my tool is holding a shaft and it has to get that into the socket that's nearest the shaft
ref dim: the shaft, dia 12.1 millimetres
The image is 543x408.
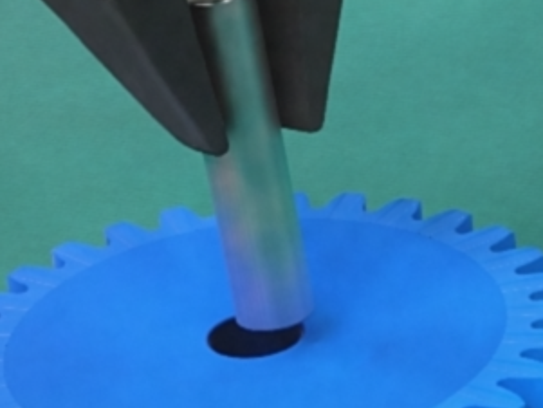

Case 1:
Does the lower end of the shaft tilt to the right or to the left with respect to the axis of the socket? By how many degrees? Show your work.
Lower end at (276, 314)
50 mm back along its center line: (215, 8)
If it were straight, that would be at (239, 11)
The difference has a component of 22.8 px to the left
At about 6.88 px/mm, that's 22.8 / 6.88 = 3.3 mm
Its top leans asin(3.3 / 50) = 4° that way, so its lower end points to the right
Answer: 4 degrees right
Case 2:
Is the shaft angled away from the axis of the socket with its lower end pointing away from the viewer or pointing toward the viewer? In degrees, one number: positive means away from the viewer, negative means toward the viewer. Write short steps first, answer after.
Lower end at (276, 314)
50 mm back along its center line: (215, 8)
If it were straight, that would be at (239, 11)
The difference has a component of 7.5 px away from the viewer
At about 2.76 px/mm, that's 7.5 / 2.76 = 2.7 mm
Its top leans asin(2.7 / 50) = 3° that way, so its lower end points toward the viewer
Answer: -3
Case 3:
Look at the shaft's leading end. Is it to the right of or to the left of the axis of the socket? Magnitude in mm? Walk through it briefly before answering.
Lower end at (276, 314), socket at (255, 334)
Gap along the axis ≈ 4.0 mm
Pushed straight in, it lands at (278, 338)
Its miss has a component of 23.0 px to the right
Scale that way ≈ 6.62 px/mm
Offset = 23.0 / 6.62 = 3.5 mm
Answer: 3.5 mm right
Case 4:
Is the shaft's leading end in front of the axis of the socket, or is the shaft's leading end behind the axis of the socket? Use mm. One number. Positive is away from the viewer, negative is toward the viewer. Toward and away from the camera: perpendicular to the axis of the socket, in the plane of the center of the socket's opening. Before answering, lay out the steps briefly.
Lower end at (276, 314), socket at (255, 334)
Gap along the axis ≈ 4.0 mm
Pushed straight in, it lands at (278, 338)
Its miss has a component of 6.6 px toward the viewer
Scale that way ≈ 3.1 px/mm
Offset = 6.6 / 3.1 = 2.1 mm
Answer: -2.1
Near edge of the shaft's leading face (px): (278, 331)
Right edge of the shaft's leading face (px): (315, 307)
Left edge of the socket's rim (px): (209, 339)
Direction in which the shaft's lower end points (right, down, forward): [0.15, 0.90, 0.41]
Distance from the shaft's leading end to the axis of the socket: 4.1 mm
